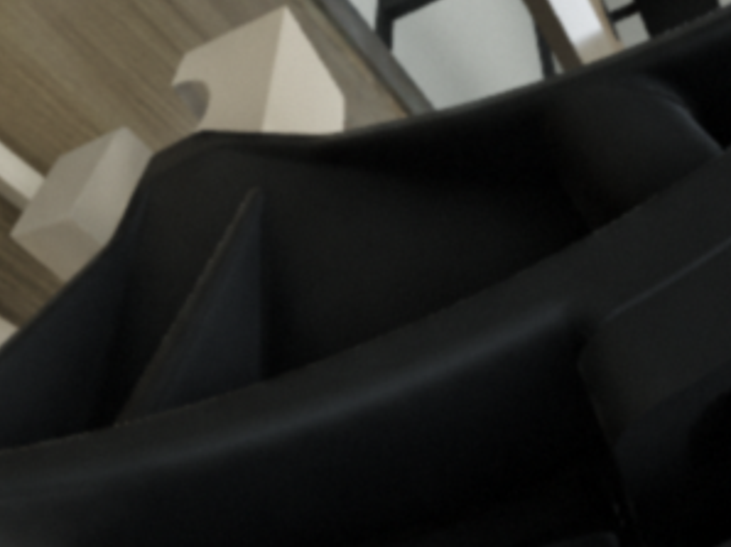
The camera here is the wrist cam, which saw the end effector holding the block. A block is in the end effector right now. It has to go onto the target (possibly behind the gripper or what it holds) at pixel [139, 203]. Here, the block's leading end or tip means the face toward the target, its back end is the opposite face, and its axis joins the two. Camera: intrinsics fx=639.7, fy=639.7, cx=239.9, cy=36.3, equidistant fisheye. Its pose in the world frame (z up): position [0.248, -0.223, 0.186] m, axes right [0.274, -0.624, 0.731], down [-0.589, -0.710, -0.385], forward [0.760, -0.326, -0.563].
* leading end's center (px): (190, 179)
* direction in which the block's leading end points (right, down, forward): [-0.84, 0.40, 0.37]
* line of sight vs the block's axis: 58.9 deg

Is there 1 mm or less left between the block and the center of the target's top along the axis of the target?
no
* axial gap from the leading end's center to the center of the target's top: 21.0 mm
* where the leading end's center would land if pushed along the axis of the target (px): (130, 200)

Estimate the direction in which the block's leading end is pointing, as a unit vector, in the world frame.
[-0.18, 0.12, -0.98]

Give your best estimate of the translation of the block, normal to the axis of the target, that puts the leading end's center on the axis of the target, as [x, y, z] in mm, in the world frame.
[1.0, -2.6, 0.0]

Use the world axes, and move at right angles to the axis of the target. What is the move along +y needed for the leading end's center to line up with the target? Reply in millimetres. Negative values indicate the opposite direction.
-2.6

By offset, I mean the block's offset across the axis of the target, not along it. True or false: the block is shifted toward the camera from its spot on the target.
True

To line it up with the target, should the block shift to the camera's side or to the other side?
the other side

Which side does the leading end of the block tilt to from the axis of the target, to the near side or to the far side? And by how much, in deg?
12.4 deg to the near side

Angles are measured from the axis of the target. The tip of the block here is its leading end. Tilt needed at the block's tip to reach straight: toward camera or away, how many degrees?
Away, 12.4°

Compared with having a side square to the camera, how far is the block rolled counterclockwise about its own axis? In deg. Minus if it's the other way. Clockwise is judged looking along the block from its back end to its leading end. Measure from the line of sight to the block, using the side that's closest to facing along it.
33.9
